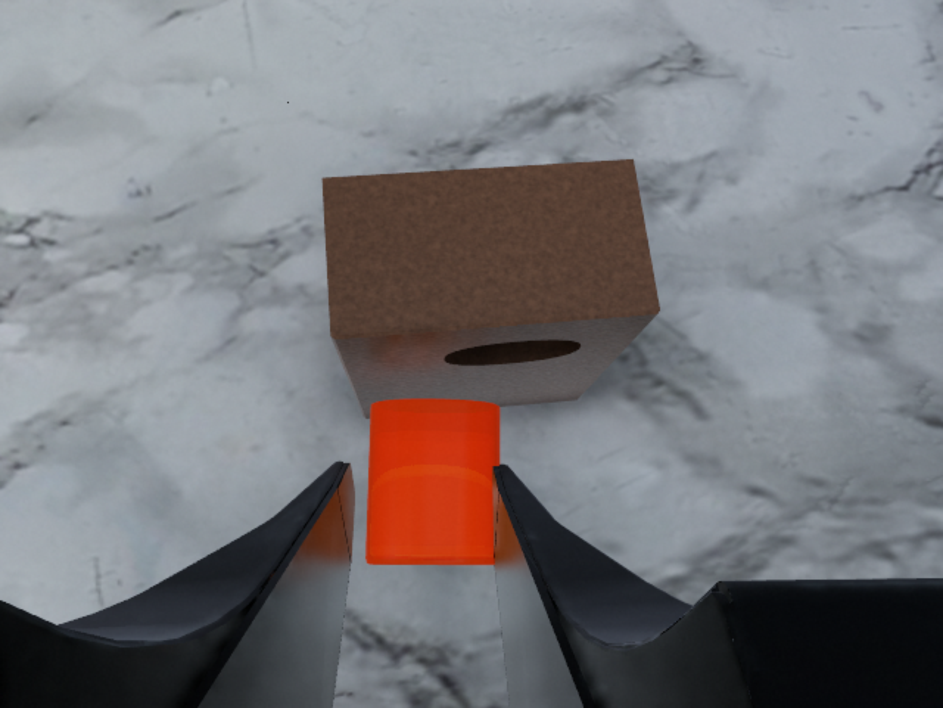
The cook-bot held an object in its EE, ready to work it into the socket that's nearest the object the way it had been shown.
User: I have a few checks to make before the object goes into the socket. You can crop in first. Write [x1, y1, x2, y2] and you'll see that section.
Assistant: [90, 158, 640, 708]
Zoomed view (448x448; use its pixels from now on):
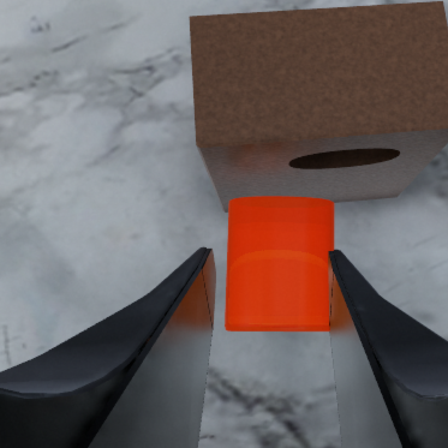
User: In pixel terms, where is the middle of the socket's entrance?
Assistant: (344, 159)
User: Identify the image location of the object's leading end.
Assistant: (281, 202)
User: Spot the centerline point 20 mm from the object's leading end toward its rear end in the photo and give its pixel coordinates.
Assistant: (280, 284)
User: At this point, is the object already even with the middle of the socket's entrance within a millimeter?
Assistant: No
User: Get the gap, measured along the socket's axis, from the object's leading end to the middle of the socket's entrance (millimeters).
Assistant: 8.5
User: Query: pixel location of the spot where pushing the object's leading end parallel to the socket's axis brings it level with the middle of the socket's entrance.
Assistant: (278, 169)
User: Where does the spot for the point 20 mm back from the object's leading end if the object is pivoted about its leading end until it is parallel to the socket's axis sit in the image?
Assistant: (289, 283)
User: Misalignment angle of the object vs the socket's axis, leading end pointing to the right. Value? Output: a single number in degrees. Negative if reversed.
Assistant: 6
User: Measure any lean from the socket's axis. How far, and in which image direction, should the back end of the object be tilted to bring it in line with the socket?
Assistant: 6° to the right
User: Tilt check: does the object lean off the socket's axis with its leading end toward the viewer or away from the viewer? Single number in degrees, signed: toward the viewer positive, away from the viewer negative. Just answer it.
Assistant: -1
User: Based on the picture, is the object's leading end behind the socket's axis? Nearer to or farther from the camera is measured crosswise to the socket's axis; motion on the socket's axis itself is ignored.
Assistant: Yes
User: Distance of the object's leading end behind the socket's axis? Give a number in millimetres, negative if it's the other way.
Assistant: 3.1
